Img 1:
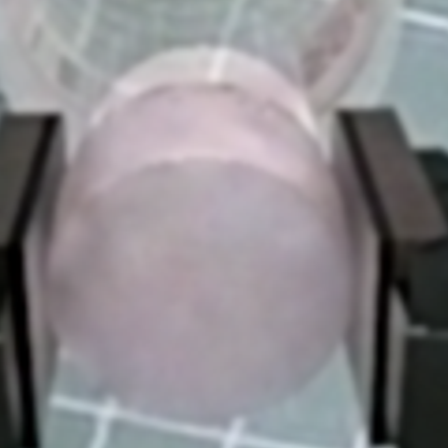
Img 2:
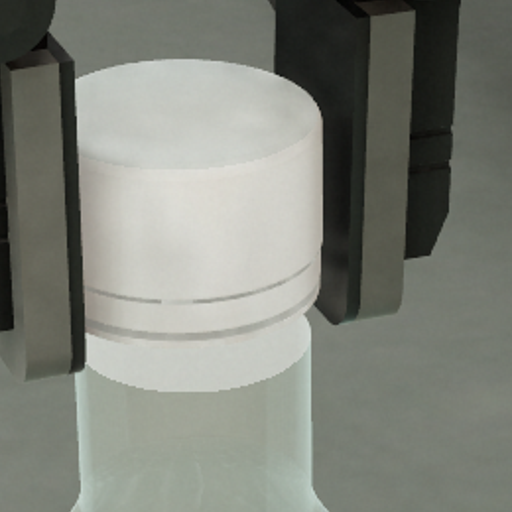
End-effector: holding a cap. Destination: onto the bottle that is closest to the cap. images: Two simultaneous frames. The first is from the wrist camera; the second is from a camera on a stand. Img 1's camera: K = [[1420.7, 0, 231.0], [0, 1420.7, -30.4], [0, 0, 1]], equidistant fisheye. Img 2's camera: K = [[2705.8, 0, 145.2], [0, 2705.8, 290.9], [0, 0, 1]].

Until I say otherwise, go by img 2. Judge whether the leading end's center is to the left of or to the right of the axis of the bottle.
left
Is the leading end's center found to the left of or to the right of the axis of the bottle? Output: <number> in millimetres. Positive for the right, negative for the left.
-1
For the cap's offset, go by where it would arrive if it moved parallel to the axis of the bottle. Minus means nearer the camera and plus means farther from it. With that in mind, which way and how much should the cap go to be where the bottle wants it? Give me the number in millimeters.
-5 mm
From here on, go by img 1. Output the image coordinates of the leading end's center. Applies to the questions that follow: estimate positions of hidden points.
(198, 209)
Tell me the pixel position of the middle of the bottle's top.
(202, 156)
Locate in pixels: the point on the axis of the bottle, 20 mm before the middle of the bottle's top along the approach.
(207, 232)
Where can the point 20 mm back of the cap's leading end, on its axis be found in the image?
(200, 294)
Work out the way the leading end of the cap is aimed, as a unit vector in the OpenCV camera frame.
[-0.03, -0.26, 0.96]
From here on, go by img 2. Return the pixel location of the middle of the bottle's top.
(192, 334)
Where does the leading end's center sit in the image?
(180, 284)
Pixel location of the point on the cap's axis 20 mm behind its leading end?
(178, 117)
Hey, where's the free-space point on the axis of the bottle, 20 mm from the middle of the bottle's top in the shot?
(187, 168)
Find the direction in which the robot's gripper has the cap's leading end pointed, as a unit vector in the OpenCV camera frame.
[0.02, 0.89, 0.45]
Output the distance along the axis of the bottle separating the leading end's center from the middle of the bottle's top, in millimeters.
4 mm
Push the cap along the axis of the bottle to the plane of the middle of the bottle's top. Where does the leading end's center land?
(181, 314)
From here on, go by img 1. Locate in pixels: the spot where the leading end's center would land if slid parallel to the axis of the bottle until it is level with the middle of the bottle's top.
(198, 195)
